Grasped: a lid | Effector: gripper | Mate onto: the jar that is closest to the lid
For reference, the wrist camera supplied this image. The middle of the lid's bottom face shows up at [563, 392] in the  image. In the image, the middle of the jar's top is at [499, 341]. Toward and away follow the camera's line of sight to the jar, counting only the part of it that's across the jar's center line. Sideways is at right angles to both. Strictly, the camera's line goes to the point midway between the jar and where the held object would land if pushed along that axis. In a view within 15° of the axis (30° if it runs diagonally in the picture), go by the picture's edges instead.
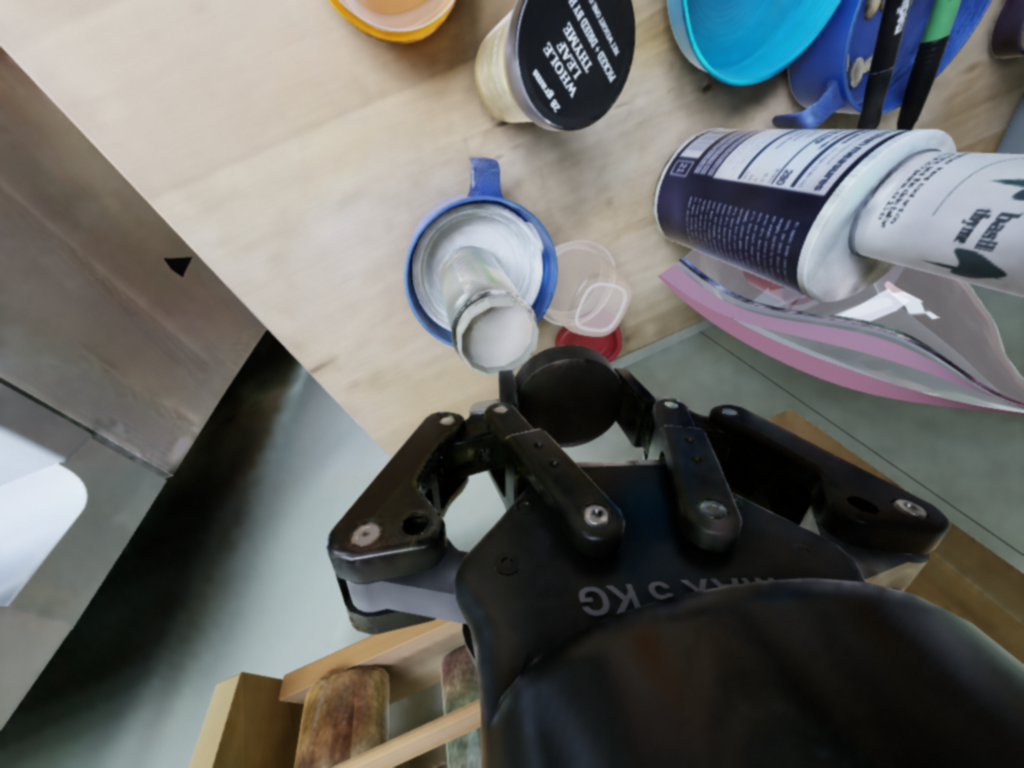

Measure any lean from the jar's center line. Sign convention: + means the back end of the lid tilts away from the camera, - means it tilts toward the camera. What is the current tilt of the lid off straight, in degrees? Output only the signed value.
-8

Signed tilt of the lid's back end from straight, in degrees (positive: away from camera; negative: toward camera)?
-8°

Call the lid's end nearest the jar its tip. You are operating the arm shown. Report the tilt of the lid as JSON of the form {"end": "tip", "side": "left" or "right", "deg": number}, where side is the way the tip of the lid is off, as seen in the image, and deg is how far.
{"end": "tip", "side": "right", "deg": 9}

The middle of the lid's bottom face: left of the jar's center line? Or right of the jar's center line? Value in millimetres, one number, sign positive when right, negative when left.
16

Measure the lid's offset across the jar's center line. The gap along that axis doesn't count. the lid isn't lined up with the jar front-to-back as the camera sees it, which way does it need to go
forward, toward the camera

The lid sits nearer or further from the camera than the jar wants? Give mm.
Further, 18 mm.
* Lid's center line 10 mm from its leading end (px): [568, 404]
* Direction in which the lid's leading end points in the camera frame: [-0.07, -0.54, 0.84]
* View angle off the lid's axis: 37°
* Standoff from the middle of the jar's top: 38 mm
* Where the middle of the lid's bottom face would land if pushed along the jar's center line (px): [537, 351]
